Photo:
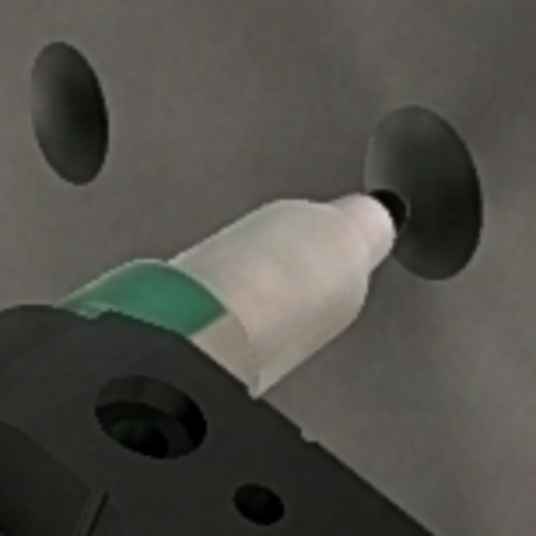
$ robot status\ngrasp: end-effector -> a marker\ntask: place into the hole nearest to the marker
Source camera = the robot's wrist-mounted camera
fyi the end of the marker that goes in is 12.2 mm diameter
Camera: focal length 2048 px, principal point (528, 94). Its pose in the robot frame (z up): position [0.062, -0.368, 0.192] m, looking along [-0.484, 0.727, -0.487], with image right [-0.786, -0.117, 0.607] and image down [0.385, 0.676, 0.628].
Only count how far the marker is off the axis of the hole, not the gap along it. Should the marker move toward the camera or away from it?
toward
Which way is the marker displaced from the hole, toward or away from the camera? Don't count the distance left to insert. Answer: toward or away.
away
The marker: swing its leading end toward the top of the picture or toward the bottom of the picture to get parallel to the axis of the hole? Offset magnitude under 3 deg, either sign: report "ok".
down
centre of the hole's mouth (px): (421, 193)
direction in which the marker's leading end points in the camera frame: [0.44, -0.29, 0.85]
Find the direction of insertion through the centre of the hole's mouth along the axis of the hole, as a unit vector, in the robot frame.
[-0.95, 0.31, 0.00]
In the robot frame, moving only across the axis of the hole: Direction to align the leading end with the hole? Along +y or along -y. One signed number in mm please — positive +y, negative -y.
-1.8
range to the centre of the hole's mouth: 17.9 cm
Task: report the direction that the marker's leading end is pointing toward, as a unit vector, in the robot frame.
[-0.87, 0.38, -0.33]
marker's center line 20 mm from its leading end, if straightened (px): (217, 248)
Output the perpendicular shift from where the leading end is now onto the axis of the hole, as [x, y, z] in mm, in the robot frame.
[-0.6, -1.8, 1.3]
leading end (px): (402, 201)
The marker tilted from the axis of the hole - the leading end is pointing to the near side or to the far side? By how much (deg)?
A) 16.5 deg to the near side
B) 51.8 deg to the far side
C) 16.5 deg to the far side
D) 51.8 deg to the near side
C
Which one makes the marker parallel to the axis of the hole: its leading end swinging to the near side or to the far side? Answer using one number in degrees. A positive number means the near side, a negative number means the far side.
+16.5
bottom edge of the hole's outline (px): (443, 279)
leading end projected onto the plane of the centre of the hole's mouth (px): (406, 200)
